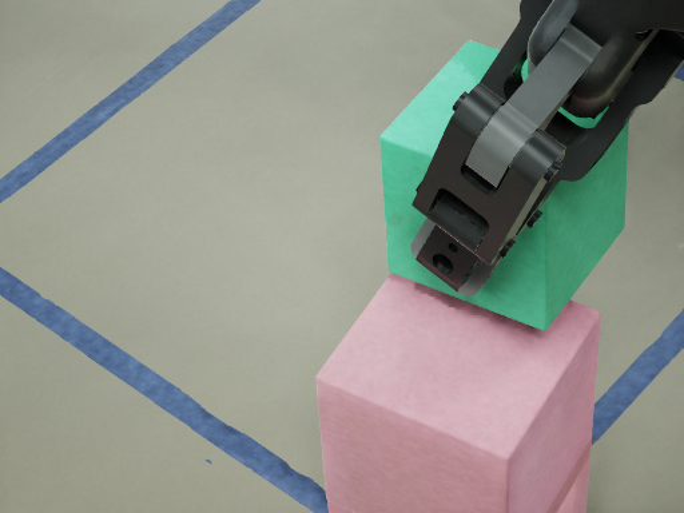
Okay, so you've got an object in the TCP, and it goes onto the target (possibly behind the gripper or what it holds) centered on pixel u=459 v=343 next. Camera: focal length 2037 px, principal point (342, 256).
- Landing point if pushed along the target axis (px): (506, 262)
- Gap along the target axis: 5.4 mm
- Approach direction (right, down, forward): [0.04, 0.67, 0.74]
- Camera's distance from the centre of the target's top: 55.8 cm
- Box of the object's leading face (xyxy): [387, 173, 625, 333]

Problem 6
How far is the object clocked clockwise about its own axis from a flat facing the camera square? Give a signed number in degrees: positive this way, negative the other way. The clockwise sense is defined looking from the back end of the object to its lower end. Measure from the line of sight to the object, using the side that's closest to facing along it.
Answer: 29
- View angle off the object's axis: 47°

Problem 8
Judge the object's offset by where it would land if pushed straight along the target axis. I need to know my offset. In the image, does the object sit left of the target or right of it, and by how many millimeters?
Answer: Right of it, 12.8 mm

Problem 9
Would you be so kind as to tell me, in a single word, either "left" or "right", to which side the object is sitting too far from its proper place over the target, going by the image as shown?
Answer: right
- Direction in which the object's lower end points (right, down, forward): [0.06, 0.73, 0.68]
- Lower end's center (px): (507, 250)

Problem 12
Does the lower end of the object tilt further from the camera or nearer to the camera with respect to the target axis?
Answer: Nearer

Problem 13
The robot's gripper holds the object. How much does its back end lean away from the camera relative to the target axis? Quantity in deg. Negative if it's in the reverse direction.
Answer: 5

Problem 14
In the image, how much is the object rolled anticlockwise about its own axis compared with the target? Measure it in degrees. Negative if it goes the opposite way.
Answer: -2

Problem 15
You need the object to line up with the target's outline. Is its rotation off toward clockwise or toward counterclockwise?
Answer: It's off toward clockwise.
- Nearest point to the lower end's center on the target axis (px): (459, 330)

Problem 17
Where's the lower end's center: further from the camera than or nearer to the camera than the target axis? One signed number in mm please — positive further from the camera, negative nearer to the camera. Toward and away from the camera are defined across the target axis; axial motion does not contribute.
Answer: 29.7

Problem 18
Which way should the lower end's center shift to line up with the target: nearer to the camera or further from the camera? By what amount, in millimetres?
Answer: 29.7 mm nearer
